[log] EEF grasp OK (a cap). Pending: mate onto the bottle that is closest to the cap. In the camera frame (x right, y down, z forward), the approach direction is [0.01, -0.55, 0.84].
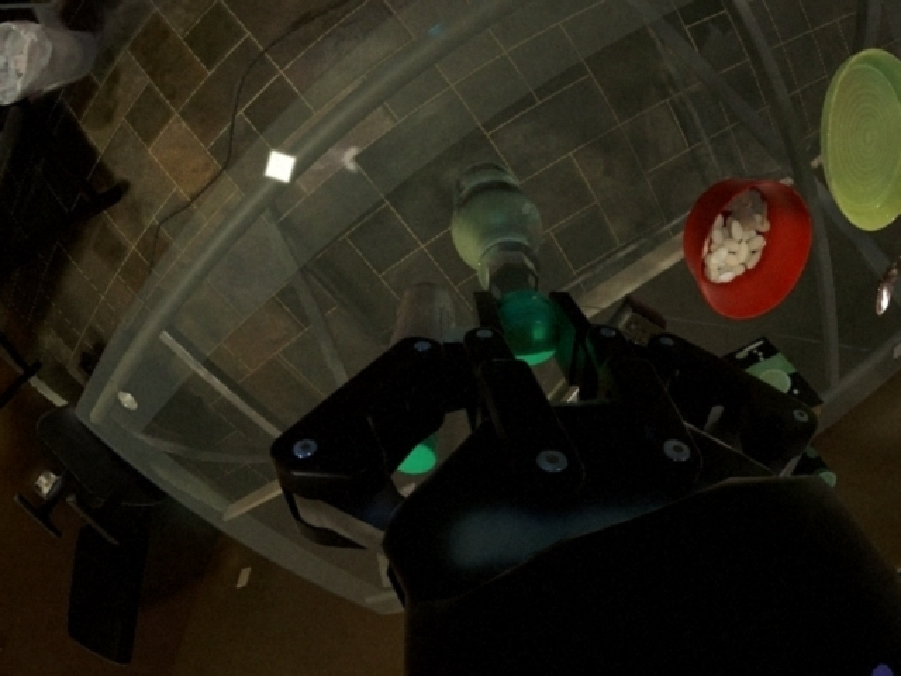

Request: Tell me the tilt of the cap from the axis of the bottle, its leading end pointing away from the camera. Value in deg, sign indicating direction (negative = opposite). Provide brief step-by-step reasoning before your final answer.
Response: Leading end at (521, 313)
10 mm back along its center line: (525, 332)
If it were straight, that would be at (525, 327)
The difference has a component of 5.9 px away from the camera
At about 2.25 px/mm, that's 5.9 / 2.25 = 2.6 mm
Its rear end leans asin(2.6 / 10) = 15° that way, so its leading end points towards the camera
Final answer: -15

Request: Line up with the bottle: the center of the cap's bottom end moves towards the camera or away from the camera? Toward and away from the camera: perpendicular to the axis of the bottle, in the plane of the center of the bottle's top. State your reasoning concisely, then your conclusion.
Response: Leading end at (521, 313), bottle at (513, 286)
Gap along the axis ≈ 5.0 mm
Pushed straight on, it lands at (519, 307)
Its miss has a component of 22.2 px away from the camera
Scale that way ≈ 2.23 px/mm
Offset = 22.2 / 2.23 = 10.0 mm
Final answer: Towards

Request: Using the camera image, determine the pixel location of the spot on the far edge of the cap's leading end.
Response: (527, 334)

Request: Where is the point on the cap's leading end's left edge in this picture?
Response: (489, 321)

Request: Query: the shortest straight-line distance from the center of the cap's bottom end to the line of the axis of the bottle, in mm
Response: 9.9
